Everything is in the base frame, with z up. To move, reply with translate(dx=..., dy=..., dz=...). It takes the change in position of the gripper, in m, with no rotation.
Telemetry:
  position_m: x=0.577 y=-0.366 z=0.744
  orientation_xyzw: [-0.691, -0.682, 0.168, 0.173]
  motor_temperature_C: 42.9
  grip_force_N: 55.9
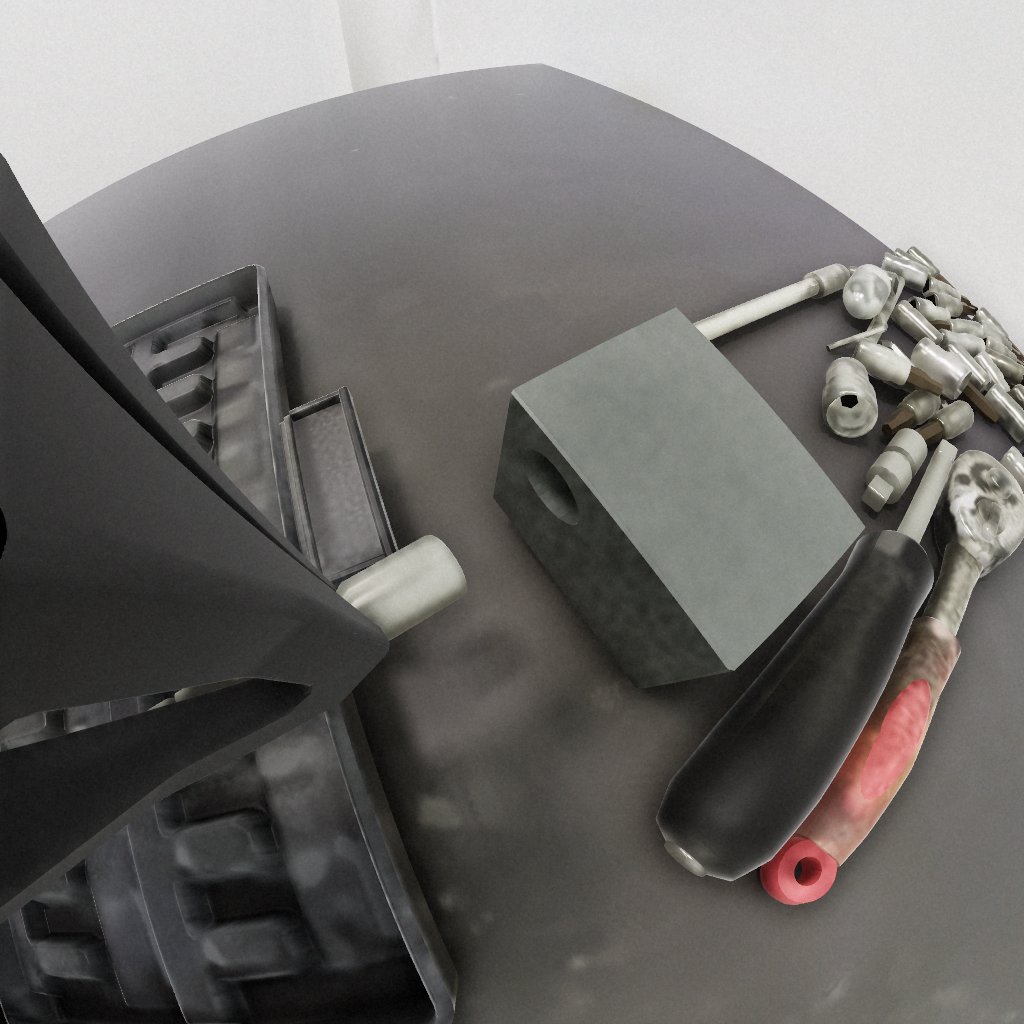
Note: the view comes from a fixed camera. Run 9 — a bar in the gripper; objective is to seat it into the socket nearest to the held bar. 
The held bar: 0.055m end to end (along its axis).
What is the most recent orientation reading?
[-0.691, -0.682, 0.168, 0.173]
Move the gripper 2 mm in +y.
translate(dx=0.000, dy=0.002, dz=0.000)
